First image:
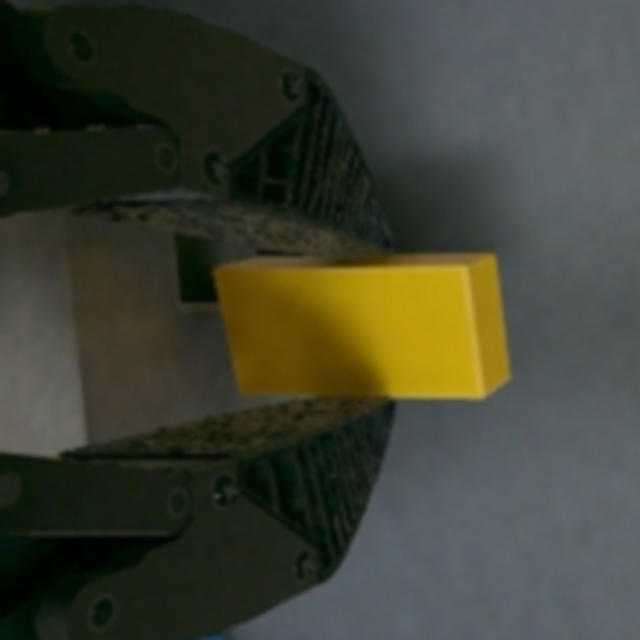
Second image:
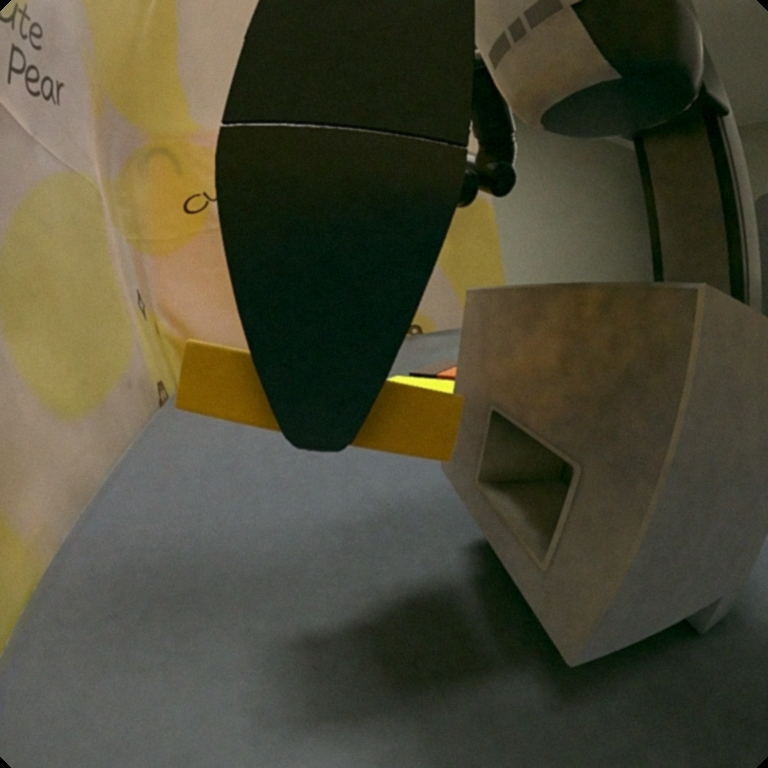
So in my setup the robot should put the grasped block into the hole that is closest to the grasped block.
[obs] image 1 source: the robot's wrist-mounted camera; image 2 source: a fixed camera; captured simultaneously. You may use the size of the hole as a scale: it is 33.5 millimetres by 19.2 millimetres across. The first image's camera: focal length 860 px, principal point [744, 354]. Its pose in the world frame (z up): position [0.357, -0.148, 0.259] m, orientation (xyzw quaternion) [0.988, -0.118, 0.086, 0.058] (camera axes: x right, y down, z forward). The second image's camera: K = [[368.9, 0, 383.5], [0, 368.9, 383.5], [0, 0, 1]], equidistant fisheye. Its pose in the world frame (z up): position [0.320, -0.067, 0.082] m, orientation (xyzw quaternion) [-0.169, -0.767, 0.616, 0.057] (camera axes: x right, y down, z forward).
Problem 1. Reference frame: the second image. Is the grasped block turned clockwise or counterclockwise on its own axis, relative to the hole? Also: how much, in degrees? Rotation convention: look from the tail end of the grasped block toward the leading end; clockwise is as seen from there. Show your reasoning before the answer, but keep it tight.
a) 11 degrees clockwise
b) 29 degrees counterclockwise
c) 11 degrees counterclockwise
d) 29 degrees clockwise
Across its leading end, its midline runs from [432, 449] to [444, 392]
Matched to the hole, that would run from [430, 447] to [446, 393]
So it's rolled about 11° counterclockwise
So: c
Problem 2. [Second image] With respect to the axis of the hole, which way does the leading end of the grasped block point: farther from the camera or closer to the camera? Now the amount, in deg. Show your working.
If it were straight, the grasped block would be seen about 72° from end-on
It's seen about 71° from end-on
Its tail end leans 72 - 71 = 1° closer to the camera, so its leading end points farther from the camera
So: 1 degree farther
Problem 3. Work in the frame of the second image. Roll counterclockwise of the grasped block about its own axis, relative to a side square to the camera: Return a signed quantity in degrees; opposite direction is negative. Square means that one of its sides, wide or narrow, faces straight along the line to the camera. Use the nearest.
-4
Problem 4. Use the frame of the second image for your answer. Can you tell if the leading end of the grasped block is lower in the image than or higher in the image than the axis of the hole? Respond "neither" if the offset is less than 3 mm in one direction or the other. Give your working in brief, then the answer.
Leading end at [438, 421], hole at [515, 477]
Gap along the axis ≈ 11.2 mm
Pushed straight in, it lands at [480, 423]
Its miss has a component of 52.9 px up in the image
Scale that way ≈ 4.43 px/mm
Offset = 52.9 / 4.43 = 11.9 mm
So: Higher
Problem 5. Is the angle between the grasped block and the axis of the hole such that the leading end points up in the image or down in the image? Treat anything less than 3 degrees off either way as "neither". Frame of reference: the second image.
Down
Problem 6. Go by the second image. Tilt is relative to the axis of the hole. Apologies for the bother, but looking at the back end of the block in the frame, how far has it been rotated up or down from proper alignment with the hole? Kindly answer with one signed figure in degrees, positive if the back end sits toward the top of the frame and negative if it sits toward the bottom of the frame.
+7°
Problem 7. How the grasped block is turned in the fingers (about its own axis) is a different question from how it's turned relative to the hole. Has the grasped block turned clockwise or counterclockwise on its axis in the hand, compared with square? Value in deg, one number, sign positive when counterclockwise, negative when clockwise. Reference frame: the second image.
14
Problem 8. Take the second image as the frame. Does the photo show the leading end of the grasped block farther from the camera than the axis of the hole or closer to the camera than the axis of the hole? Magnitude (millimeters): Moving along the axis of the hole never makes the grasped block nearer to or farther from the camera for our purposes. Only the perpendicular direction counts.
18.5 mm farther
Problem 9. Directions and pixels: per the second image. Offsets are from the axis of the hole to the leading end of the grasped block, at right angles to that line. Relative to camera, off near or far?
Far
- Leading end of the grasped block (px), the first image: [247, 325]
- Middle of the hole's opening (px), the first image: [203, 229]
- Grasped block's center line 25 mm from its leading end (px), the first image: [350, 325]
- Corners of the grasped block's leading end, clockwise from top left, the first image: [210, 268], [257, 256], [281, 376], [238, 396]
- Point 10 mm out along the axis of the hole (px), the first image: [246, 228]
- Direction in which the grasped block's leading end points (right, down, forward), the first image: [-0.99, -0.01, 0.17]
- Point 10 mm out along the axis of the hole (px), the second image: [471, 477]
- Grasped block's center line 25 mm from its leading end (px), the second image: [335, 401]
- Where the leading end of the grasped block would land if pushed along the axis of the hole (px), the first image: [199, 326]
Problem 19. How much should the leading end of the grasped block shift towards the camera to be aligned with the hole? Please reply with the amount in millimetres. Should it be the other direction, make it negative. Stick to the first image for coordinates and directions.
-4.6
